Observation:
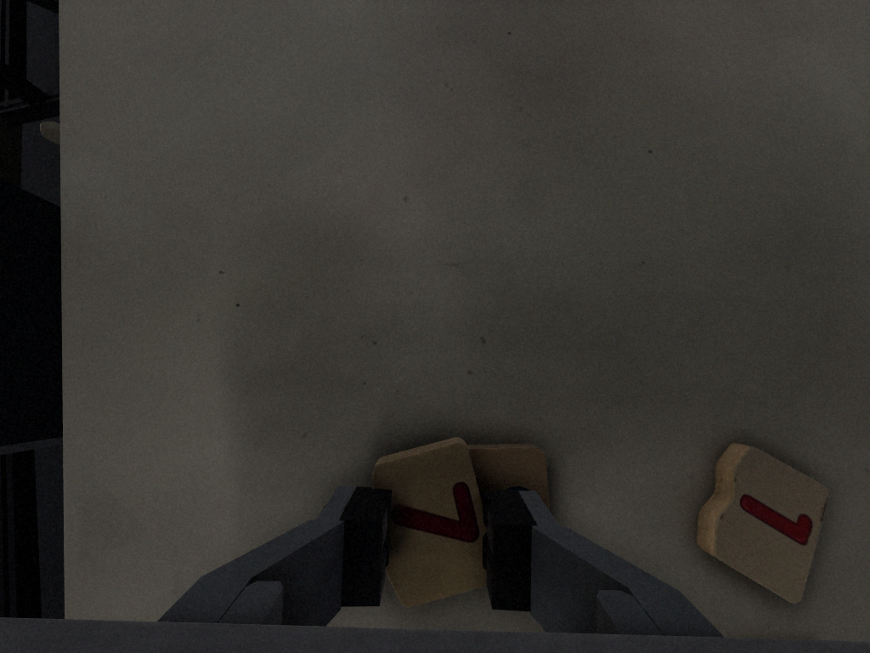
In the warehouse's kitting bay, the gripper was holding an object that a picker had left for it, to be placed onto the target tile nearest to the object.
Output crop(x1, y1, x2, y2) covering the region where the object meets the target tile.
crop(270, 273, 650, 653)
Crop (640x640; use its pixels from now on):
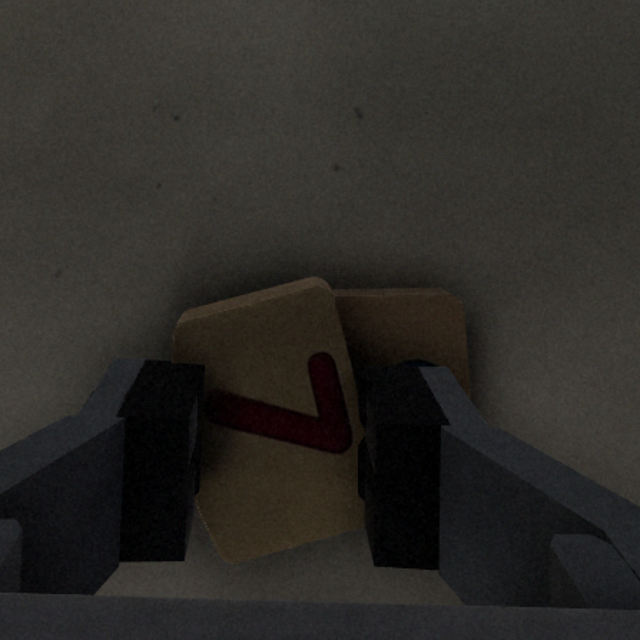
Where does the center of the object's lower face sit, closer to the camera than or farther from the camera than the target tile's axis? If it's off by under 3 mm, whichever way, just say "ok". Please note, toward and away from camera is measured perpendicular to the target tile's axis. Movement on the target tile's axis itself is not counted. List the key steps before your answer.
Leading end at (272, 401), target tile at (392, 403)
Gap along the axis ≈ 4.2 mm
Pushed straight on, it lands at (271, 391)
Its miss has a component of 53.0 px closer to the camera
Scale that way ≈ 6.3 px/mm
Offset = 53.0 / 6.3 = 8.4 mm
So: closer
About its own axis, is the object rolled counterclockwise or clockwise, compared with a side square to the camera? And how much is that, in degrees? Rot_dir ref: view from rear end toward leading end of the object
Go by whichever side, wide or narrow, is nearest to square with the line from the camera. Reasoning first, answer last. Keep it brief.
Across its leading end, its midline runs from (189, 424) to (353, 379)
Square to the camera, that would run from (187, 400) to (356, 403)
So it's rolled about 15° counterclockwise
So: counterclockwise, 15 deg
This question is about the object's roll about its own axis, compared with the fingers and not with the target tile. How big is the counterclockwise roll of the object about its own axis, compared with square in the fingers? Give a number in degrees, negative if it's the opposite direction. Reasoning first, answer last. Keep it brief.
Across its leading end, its midline runs from (189, 424) to (353, 379)
Square in the fingers, that would run from (187, 399) to (356, 404)
So it's rolled about 16° counterclockwise
So: 16
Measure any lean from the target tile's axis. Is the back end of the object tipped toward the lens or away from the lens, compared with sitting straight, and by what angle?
Away from the lens, 4°
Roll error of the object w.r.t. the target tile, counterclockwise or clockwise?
counterclockwise
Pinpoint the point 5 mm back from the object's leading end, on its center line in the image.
(271, 419)
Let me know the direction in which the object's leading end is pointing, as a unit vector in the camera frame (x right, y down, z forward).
[0.00, 0.12, 0.99]
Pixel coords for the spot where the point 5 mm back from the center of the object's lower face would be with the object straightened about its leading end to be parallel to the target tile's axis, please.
(272, 416)
